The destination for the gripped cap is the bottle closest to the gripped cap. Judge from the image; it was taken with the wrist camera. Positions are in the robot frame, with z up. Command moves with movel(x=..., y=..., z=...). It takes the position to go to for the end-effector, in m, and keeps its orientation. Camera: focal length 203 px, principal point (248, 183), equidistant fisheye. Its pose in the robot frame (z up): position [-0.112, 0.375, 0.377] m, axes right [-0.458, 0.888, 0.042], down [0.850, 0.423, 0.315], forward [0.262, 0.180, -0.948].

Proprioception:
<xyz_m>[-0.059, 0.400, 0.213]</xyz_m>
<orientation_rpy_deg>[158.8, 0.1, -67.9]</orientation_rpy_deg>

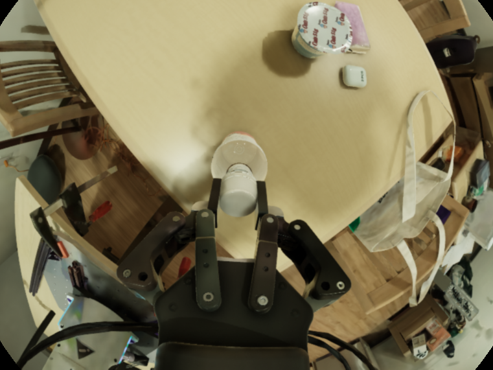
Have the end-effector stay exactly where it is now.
movel(x=-0.059, y=0.400, z=0.213)
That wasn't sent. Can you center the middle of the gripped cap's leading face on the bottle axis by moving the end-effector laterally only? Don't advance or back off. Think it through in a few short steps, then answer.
Now at [-0.059, 0.400, 0.213]
Move by [-0.001, 0.000, 0.000]
x: -0.059 - 0.001 = -0.060
y: 0.400 + 0.000 = 0.400
z: 0.213 + 0.000 = 0.213
Answer: movel(x=-0.060, y=0.400, z=0.213)
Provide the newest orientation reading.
[158.8, 0.1, -67.9]
